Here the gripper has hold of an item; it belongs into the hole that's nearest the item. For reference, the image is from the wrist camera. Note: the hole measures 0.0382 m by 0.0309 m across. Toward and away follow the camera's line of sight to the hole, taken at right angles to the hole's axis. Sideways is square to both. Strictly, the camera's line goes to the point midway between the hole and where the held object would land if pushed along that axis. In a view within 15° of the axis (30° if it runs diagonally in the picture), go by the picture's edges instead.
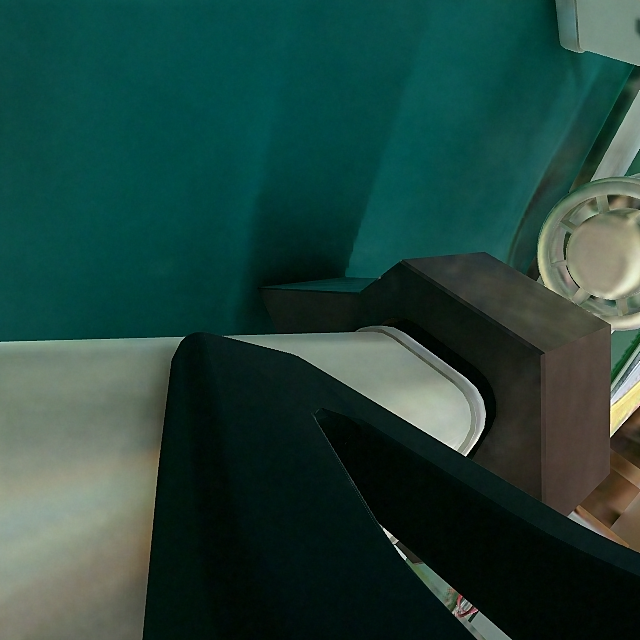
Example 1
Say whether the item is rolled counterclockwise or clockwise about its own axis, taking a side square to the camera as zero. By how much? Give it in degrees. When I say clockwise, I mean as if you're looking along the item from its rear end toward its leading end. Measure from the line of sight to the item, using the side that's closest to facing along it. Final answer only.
29.6° counterclockwise
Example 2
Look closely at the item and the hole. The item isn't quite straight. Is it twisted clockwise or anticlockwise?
clockwise
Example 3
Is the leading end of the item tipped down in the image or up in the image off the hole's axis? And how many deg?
0.6° down
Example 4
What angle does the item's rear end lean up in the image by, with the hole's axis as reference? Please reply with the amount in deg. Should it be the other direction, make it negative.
0.6
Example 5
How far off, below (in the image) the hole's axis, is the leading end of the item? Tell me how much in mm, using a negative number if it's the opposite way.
0.4
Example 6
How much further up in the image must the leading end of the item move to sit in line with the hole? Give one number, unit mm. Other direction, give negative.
0.4
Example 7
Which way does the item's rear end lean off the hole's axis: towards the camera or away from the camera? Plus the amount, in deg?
16.7° towards
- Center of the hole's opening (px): (406, 418)
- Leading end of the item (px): (385, 430)
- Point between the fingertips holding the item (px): (158, 488)
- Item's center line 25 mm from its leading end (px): (322, 457)
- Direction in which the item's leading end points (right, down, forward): [0.51, 0.01, 0.86]
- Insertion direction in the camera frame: [0.70, -0.13, 0.70]
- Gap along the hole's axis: 7.4 mm
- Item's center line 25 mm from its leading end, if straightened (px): (292, 472)
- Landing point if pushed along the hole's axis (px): (407, 420)
